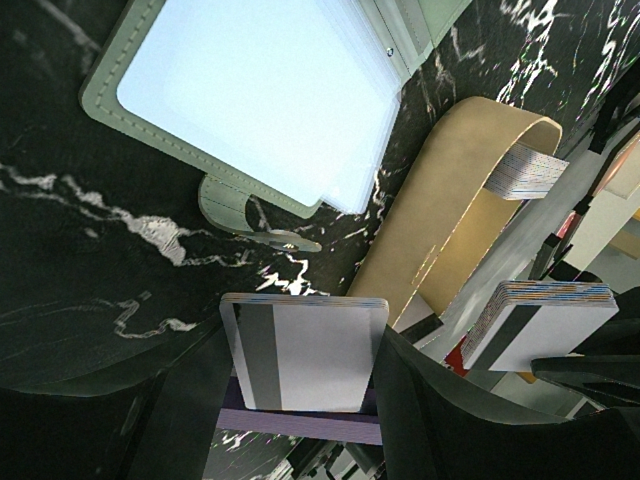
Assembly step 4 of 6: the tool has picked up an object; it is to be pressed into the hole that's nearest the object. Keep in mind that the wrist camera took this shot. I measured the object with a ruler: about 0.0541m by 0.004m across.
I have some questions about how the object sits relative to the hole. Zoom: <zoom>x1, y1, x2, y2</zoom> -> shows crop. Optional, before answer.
<zoom>180, 190, 470, 480</zoom>
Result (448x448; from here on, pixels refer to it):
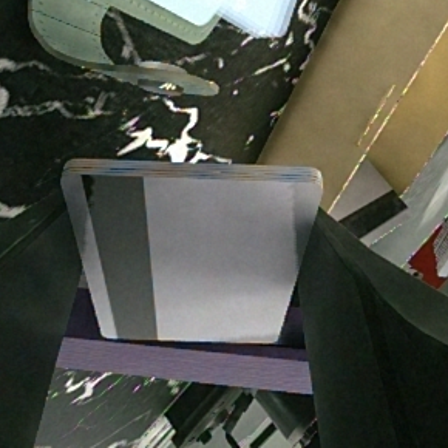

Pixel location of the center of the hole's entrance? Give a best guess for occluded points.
[230, 330]

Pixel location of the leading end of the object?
[190, 334]

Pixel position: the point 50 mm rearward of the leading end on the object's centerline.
[191, 256]

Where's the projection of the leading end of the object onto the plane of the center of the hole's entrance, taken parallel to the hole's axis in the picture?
[191, 337]

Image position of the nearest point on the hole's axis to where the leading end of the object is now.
[230, 326]

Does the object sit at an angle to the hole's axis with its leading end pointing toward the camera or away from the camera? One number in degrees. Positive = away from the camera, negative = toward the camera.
-4

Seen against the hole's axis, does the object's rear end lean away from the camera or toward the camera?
away

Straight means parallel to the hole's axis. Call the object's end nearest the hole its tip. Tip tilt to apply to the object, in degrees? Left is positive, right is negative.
-6°

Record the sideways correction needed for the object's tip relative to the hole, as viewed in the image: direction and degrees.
Right, 6°

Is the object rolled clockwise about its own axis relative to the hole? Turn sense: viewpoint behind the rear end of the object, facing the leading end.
no
